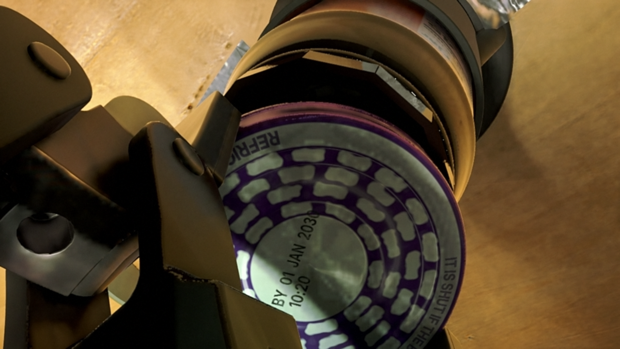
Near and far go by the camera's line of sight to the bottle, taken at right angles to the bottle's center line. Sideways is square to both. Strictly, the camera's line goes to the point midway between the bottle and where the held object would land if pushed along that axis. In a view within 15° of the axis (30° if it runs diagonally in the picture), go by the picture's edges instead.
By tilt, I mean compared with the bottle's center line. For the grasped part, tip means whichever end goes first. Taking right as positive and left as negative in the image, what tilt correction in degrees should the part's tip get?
16°
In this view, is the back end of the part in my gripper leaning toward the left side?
No
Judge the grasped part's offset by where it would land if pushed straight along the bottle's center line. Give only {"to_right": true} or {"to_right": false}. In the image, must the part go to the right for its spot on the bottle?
{"to_right": false}
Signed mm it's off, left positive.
-4 mm
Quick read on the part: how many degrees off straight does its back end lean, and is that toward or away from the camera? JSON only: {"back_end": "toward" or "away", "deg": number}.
{"back_end": "toward", "deg": 13}
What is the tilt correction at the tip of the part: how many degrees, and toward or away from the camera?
13° toward the camera
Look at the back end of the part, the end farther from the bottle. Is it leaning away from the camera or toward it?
Toward it
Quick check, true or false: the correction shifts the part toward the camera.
True
